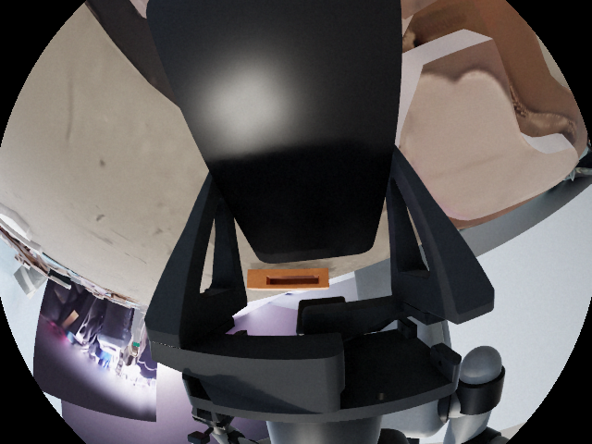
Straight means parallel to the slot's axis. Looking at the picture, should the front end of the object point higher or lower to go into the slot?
higher

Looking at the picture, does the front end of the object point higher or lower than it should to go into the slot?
lower

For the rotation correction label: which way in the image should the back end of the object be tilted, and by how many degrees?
Right, 5°

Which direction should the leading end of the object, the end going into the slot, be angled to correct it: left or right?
left

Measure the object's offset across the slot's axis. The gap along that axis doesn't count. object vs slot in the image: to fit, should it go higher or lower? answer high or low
high

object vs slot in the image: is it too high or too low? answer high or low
low

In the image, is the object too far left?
No

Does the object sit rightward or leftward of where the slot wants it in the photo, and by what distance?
Rightward, 31.4 mm

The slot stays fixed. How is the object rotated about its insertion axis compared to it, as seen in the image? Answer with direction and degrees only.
counterclockwise 3 degrees
